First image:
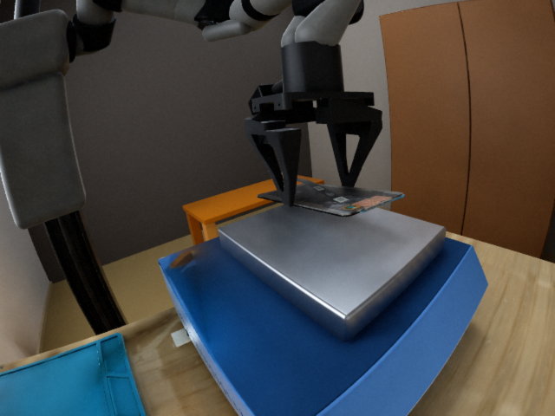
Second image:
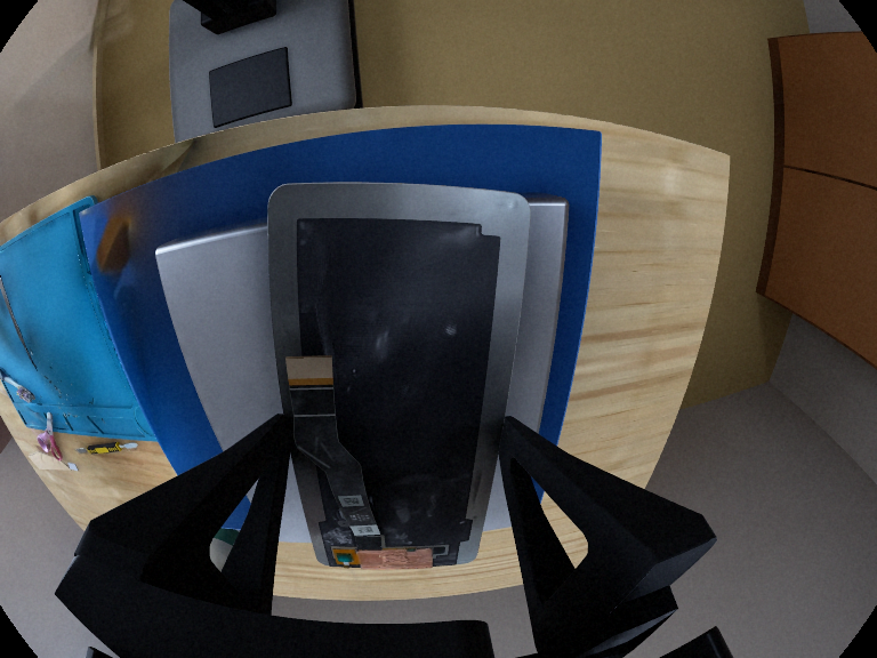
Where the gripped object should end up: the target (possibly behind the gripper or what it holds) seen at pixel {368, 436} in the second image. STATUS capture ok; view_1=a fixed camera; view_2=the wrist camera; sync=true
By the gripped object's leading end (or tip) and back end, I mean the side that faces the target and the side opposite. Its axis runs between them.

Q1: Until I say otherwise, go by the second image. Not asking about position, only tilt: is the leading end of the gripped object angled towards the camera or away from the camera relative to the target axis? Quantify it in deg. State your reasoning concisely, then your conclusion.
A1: If it were straight, the gripped object would be seen about 43° from end-on
It's seen about 36° from end-on
Its back end leans 43 - 36 = 7° towards the camera, so its leading end points away from the camera
Answer: 7° away

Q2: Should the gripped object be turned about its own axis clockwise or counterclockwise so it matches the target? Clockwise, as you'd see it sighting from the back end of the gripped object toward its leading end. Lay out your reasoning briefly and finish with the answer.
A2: Across its leading end, its midline runs from (288, 431) to (501, 431)
Matched to the target, that would run from (290, 439) to (502, 424)
So it's rolled about 5° clockwise
Answer: counterclockwise

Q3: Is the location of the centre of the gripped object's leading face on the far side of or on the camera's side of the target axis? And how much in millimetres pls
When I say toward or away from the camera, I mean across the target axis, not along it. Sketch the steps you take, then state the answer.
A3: The second image: leading end at (395, 434), target at (368, 436)
The first image: leading end at (320, 196), target at (327, 228)
Let g be the gap along the axis, d the offset away from the second image's camera, and s the offset to the right in the second image
s ≈ 10.0 mm
In the second image it looks -1.2 mm out along the axis: 0.68 g + 0.73 d - 0.03 s = -1.2
In the first image it looks 32.7 mm out along the axis: 0.91 g - 0.35 d + 0.24 s = 32.7
Solving: g = 24.2 mm, d = -23.7 mm
Answer: 23.7 mm to the camera's side

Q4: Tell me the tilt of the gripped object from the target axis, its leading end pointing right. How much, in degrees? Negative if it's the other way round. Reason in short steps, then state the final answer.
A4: Leading end at (395, 434)
20 mm back along its center line: (396, 474)
If it were straight, that would be at (395, 479)
The difference has a component of 0.6 px right
At about 3.41 px/mm, that's 0.6 / 3.41 = 0.2 mm
Its back end leans asin(0.2 / 20) = 1° that way, so its leading end points left
Answer: -1

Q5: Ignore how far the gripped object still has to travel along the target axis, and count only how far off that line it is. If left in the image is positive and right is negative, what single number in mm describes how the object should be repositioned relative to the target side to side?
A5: +10.0 mm

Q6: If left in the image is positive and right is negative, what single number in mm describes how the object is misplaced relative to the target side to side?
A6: -10.0 mm
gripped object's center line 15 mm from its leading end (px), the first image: (318, 181)
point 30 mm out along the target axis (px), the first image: (326, 198)
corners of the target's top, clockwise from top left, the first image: (214, 226), (319, 191), (452, 228), (346, 317)
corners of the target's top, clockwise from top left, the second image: (148, 235), (570, 202), (515, 532), (273, 542)
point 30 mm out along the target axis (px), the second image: (364, 490)
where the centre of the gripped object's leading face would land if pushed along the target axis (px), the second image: (395, 393)
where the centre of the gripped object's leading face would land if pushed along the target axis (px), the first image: (322, 218)

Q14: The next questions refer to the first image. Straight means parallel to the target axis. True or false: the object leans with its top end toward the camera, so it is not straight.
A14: False
